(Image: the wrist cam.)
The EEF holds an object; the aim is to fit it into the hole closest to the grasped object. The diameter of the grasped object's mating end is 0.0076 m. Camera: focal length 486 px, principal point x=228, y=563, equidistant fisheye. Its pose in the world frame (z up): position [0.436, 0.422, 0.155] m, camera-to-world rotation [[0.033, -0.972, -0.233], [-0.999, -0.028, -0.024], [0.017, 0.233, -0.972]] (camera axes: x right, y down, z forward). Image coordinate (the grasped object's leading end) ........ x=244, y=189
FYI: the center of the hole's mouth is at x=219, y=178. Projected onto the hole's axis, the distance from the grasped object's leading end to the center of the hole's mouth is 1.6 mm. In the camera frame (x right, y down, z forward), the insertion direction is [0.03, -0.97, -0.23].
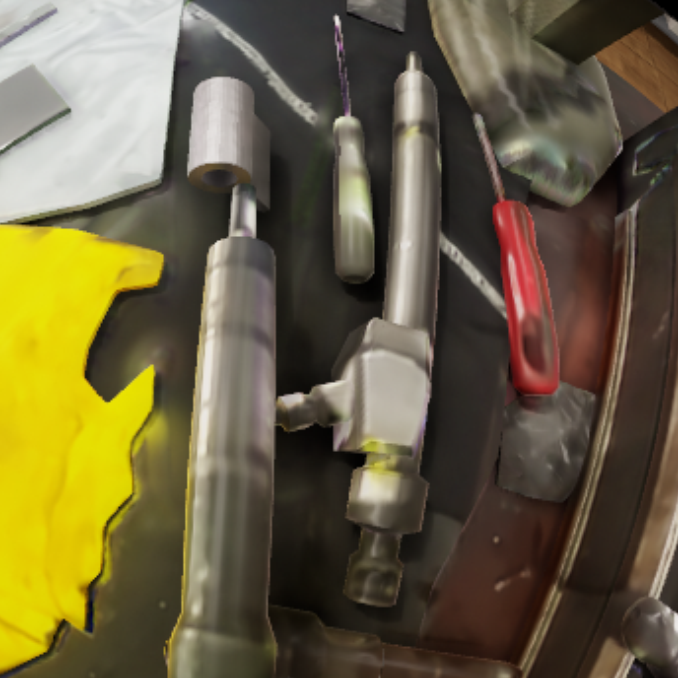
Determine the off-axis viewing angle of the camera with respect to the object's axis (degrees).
44.7 degrees
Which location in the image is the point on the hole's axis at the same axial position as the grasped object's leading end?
x=219, y=182
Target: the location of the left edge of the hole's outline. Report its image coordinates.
x=201, y=178
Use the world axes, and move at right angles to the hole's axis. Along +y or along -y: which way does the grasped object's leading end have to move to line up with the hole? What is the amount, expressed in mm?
+y, 7.8 mm
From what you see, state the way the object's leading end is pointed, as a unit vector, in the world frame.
[0.97, -0.02, -0.25]
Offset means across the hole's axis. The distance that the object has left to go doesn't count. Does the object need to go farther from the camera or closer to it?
Closer to the camera, by 4.0 mm.
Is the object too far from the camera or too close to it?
Too far from the camera, by 4.0 mm.
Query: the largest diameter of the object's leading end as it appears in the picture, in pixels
23 px
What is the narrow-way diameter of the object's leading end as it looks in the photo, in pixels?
15 px
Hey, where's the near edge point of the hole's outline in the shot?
x=219, y=169
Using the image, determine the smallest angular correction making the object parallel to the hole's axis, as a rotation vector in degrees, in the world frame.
[0, -15, 1]
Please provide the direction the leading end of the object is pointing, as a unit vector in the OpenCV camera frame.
[0.04, -1.00, 0.02]
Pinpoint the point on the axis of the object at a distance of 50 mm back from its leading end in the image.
x=238, y=318
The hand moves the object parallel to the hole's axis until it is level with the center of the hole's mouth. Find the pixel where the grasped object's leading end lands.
x=244, y=185
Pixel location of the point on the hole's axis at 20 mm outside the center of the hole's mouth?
x=216, y=232
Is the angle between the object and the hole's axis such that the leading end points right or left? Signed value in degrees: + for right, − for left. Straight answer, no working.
+0.9
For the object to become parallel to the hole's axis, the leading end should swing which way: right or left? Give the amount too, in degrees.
left, 0.9 degrees
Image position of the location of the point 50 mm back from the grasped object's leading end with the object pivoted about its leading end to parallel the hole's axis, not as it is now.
x=239, y=334
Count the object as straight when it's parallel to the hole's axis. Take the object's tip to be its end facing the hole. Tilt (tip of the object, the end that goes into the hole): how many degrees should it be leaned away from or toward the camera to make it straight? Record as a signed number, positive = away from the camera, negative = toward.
-14.6°
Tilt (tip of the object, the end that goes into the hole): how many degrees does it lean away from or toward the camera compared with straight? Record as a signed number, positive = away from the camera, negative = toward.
14.6°
